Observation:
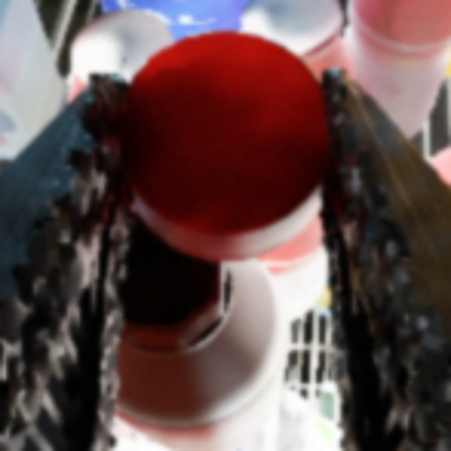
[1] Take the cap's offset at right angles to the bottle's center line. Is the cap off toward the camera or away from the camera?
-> away from the camera

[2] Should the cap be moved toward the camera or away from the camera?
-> toward the camera

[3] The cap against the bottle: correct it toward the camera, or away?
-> toward the camera

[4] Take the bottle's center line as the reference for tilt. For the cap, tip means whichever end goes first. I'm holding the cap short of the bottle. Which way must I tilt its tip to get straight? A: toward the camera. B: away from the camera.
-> A

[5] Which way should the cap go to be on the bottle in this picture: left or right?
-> left

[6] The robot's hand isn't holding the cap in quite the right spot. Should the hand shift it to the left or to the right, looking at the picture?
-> It should shift it to the left.

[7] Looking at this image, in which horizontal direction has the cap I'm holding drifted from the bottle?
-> To the right.
